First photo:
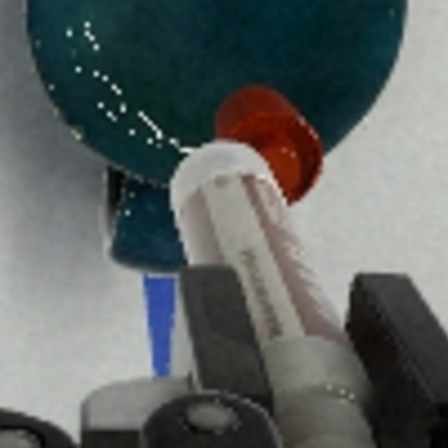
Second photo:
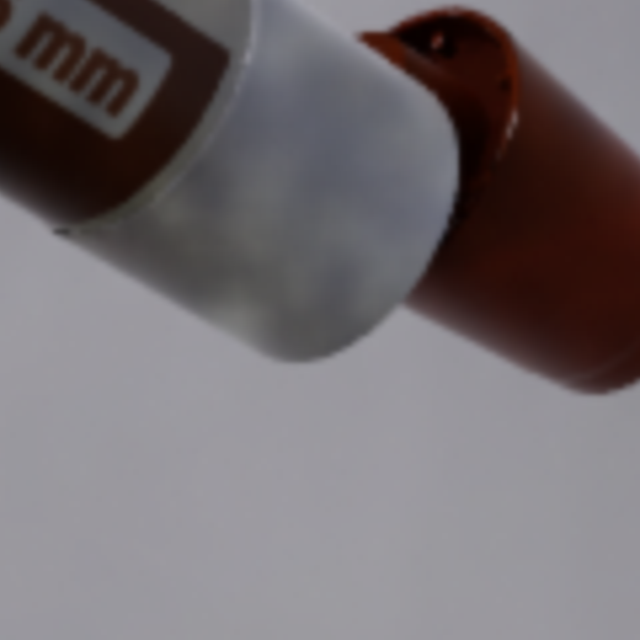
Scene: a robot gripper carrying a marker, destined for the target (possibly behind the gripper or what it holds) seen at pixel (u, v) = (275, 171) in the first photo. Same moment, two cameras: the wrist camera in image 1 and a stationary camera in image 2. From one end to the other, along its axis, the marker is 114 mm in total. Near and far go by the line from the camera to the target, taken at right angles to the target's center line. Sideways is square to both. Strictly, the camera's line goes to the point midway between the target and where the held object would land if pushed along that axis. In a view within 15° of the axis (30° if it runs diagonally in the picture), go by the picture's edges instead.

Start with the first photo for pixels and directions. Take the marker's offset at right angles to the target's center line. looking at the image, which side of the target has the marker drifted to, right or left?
left
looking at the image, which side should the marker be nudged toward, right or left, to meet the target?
right
